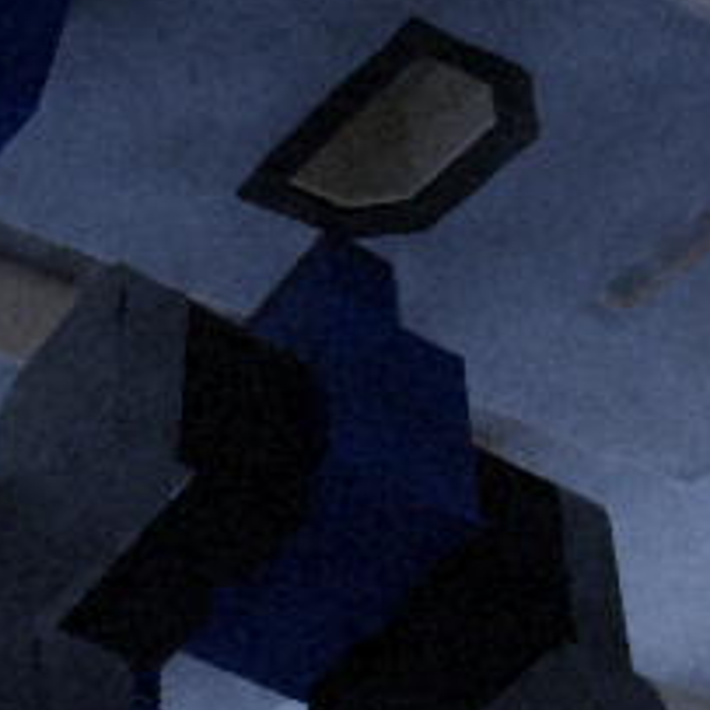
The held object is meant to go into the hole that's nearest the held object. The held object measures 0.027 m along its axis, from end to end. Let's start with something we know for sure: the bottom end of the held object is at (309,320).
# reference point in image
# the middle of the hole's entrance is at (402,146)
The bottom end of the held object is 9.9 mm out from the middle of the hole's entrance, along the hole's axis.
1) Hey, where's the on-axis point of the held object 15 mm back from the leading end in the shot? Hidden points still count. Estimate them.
(311,459)

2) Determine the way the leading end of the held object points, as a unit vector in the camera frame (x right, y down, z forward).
[-0.07, -0.61, 0.79]

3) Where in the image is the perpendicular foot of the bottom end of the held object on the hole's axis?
(407,247)

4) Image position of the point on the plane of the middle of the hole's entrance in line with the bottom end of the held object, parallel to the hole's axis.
(307,220)

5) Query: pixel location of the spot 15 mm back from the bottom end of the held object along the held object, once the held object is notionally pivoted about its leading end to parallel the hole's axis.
(311,489)

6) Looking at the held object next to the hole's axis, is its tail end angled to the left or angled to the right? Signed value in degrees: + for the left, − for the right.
0

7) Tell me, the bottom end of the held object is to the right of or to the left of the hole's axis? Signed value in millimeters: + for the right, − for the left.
-7.5

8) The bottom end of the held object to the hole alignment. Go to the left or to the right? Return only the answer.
right

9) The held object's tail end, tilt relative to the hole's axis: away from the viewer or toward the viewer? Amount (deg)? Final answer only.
13° toward

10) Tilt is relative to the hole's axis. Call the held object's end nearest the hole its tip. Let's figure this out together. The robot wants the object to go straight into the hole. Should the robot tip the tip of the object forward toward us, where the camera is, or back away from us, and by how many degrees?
Forward toward us, 13 degrees.

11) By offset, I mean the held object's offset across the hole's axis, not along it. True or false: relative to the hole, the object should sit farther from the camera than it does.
False

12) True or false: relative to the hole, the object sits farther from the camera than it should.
True

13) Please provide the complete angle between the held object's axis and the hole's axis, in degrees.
13
